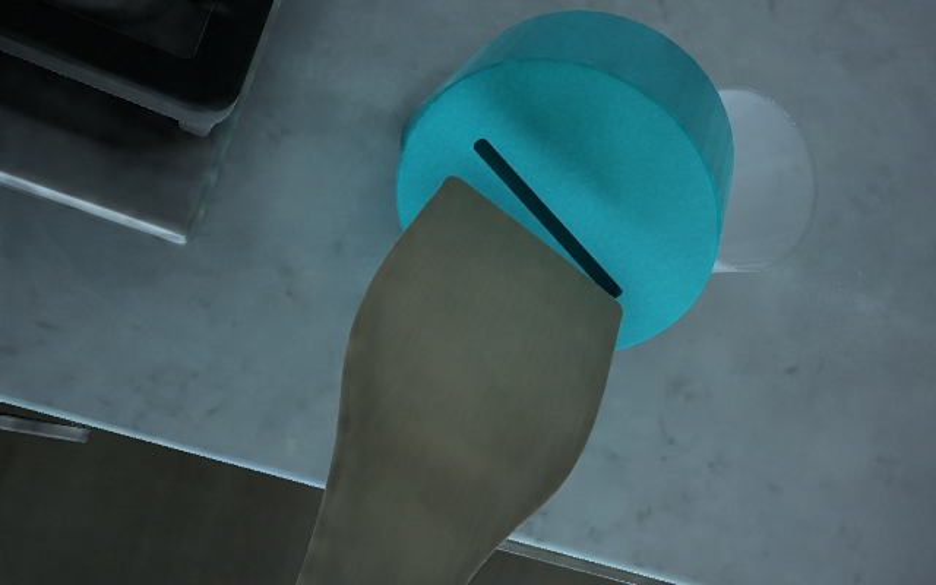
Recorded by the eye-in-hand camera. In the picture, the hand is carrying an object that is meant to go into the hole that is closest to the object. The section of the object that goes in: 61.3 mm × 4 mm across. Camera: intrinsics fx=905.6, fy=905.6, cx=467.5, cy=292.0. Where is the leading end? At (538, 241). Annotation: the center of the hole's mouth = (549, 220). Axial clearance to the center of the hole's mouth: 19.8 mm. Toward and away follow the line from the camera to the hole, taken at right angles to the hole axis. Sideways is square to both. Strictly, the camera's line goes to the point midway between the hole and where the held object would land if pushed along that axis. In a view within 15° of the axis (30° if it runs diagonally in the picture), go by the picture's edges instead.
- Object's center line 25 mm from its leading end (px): (514, 290)
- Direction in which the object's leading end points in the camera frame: [0.30, -0.54, 0.79]
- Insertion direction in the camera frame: [0.31, -0.53, 0.79]
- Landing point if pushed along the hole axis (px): (555, 207)
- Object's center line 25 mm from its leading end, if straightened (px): (513, 289)

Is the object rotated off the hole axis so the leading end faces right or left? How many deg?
Left, 1°

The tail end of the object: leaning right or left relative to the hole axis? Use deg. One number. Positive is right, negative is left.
1

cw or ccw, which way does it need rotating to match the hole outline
cw

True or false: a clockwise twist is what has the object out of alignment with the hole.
False

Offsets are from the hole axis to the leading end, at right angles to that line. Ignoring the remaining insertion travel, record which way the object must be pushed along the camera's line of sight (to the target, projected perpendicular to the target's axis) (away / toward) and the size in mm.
Away, 4.9 mm
